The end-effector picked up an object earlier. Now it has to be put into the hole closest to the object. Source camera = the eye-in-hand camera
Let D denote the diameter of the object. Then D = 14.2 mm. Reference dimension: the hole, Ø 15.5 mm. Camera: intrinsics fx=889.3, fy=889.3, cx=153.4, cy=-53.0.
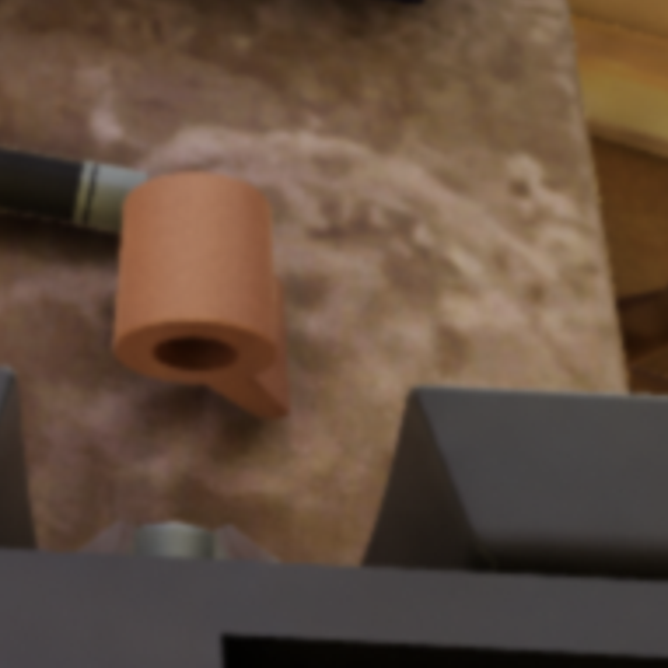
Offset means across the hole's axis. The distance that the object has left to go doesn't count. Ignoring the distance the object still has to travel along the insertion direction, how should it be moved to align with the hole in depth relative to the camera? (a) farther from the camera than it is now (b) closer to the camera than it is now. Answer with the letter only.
b
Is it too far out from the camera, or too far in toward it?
Too far out from the camera, 5 mm.
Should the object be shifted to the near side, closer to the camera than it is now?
Yes
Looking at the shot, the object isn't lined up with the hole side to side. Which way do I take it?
Right
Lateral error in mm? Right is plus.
-3 mm
